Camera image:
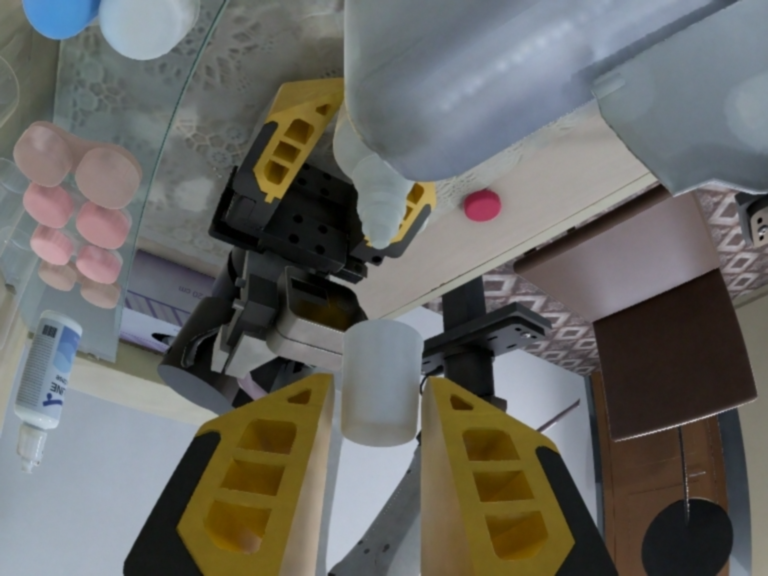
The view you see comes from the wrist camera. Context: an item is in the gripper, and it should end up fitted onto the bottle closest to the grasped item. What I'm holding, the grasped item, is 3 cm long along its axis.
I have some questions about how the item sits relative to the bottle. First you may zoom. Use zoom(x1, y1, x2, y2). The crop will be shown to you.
zoom(270, 180, 560, 470)
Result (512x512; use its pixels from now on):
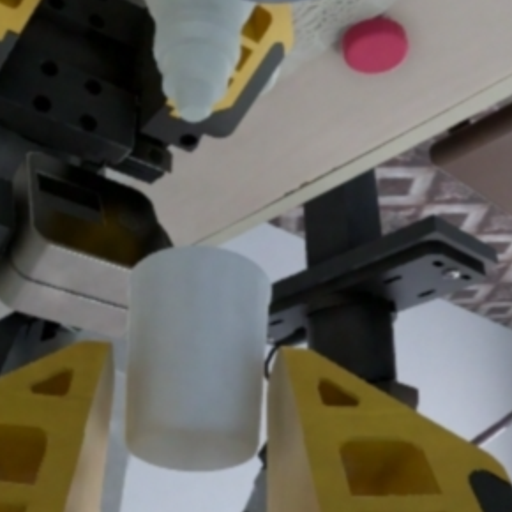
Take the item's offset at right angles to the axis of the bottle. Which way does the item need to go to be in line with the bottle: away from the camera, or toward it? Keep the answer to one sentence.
It needs to go toward the camera.
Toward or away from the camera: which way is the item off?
Away from the camera
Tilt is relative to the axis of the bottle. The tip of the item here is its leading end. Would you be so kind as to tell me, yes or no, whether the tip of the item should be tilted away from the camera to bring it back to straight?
No
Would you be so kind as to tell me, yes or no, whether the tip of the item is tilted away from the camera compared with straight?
Yes
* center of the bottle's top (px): (193, 114)
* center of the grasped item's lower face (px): (199, 287)
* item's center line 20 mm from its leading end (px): (194, 392)
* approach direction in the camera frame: [0.03, -0.87, 0.50]
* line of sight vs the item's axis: 56°
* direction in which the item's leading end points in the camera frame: [0.04, -0.75, 0.66]
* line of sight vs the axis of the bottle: 54°
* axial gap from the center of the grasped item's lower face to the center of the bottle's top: 33.9 mm
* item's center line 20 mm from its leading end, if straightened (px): (195, 401)
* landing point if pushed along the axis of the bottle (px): (204, 125)
